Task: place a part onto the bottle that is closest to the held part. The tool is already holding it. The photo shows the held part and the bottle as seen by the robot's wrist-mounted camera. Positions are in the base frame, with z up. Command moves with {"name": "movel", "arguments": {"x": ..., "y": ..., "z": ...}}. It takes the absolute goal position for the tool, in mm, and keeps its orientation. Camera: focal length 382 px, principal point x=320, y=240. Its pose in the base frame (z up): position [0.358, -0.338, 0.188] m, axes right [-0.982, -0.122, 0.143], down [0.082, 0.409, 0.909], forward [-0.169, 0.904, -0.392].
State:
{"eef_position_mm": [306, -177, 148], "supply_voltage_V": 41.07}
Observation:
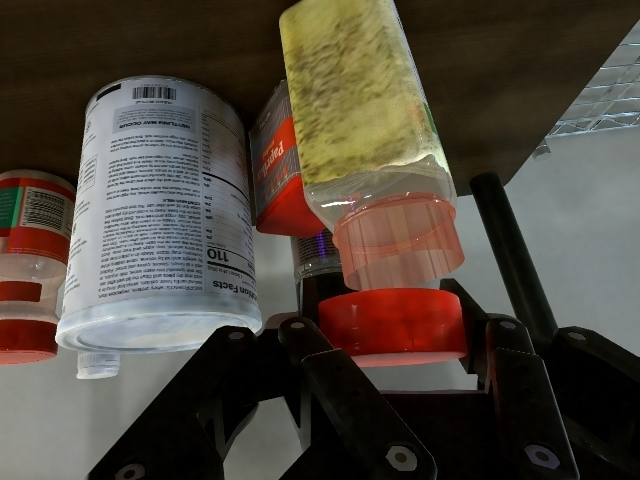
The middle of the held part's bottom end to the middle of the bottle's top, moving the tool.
{"name": "movel", "arguments": {"x": 296, "y": -178, "z": 117}}
